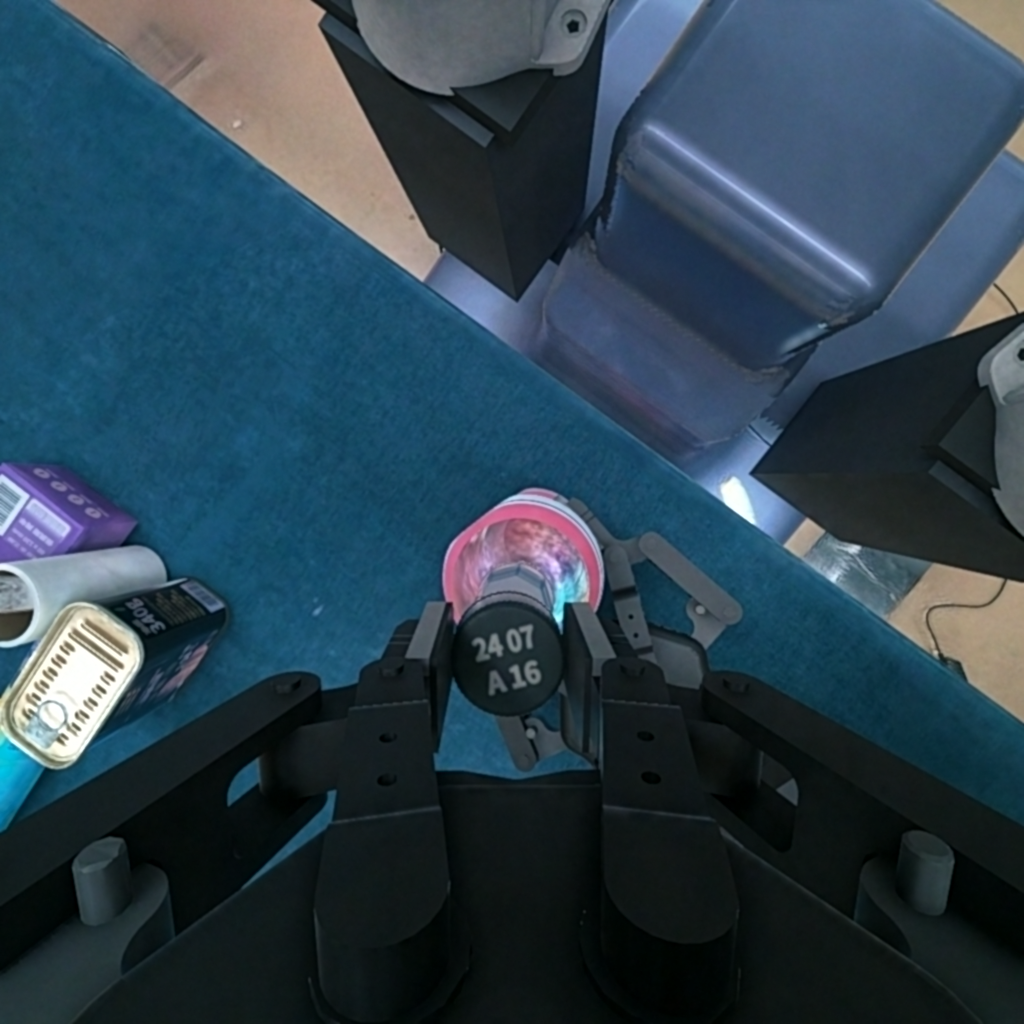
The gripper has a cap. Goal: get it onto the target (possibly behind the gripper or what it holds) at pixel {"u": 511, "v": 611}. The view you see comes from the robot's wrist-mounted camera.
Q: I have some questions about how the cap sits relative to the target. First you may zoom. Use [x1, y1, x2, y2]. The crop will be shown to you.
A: [410, 540, 610, 740]
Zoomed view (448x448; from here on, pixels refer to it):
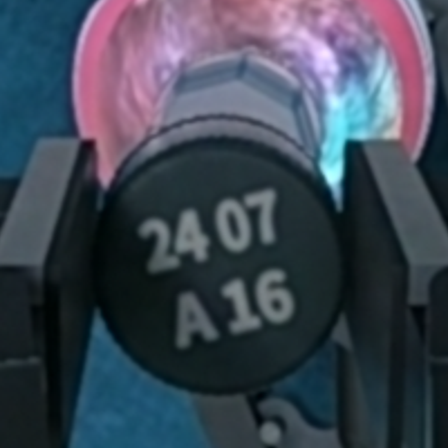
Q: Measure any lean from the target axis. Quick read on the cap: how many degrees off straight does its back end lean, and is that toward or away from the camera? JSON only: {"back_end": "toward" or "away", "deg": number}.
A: {"back_end": "toward", "deg": 6}
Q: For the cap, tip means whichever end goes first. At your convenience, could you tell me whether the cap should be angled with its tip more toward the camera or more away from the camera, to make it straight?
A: Toward
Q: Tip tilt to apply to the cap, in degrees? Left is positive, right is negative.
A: -4°
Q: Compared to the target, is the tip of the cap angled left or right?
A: Left.
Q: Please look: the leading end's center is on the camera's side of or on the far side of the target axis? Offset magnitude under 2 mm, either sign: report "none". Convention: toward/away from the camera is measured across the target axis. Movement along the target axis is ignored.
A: Far side
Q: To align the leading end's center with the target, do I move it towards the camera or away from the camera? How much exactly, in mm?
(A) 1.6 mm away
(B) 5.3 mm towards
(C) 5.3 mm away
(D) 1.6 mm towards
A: B
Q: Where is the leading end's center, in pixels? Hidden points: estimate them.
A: (219, 232)
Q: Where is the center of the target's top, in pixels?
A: (227, 160)
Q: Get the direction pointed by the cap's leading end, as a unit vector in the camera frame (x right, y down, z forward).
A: [-0.02, 0.01, 1.00]
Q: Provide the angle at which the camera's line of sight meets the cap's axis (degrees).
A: 13°
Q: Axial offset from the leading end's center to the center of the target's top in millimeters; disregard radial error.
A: Can't tell exactly when looking along the axis: roughly 3 to 22 mm. A look from the side would settle it.
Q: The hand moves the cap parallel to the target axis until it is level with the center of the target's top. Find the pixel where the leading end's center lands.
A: (227, 199)
